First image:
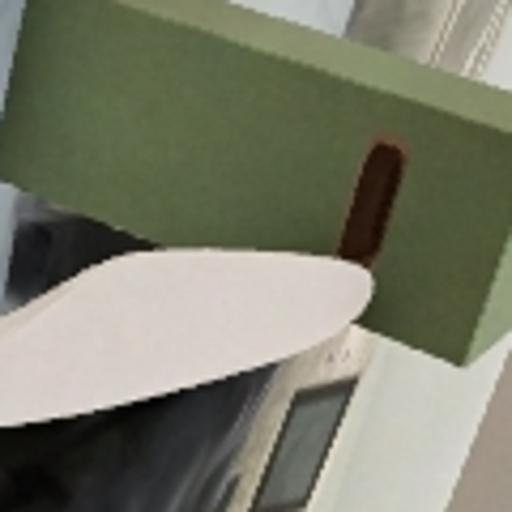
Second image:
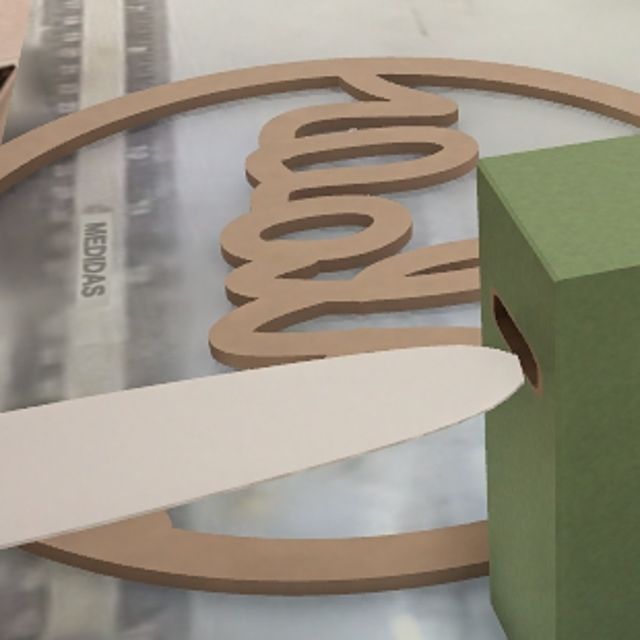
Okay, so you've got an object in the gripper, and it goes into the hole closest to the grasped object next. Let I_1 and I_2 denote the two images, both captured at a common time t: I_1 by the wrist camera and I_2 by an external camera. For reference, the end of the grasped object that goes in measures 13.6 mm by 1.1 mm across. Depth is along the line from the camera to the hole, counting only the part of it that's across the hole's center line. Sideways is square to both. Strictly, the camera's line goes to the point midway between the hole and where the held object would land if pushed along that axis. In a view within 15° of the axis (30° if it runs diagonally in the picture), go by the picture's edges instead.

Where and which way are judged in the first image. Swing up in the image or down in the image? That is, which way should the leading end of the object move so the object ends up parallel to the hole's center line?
up

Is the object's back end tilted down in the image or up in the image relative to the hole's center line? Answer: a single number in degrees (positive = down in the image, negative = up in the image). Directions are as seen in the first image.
-9

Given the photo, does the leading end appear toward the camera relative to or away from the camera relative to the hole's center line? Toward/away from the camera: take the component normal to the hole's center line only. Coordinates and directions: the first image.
away

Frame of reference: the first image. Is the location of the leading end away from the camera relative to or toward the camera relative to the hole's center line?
away

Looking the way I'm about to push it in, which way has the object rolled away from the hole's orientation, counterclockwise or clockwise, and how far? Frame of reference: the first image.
Clockwise, 13°.

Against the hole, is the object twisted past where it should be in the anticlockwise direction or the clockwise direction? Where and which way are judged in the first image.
clockwise
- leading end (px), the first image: (362, 302)
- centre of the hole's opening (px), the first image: (369, 210)
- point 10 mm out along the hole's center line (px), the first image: (342, 222)
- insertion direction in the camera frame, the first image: [0.50, -0.21, 0.84]
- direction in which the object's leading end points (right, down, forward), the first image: [0.55, -0.07, 0.83]
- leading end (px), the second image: (521, 368)
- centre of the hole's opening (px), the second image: (515, 340)
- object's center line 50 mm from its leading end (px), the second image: (88, 461)
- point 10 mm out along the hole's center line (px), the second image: (438, 355)
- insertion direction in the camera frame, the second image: [0.90, -0.18, 0.39]
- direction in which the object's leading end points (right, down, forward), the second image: [0.95, -0.20, 0.25]
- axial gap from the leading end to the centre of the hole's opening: 3 mm
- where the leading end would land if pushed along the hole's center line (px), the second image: (543, 364)
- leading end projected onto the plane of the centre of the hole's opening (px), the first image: (370, 298)
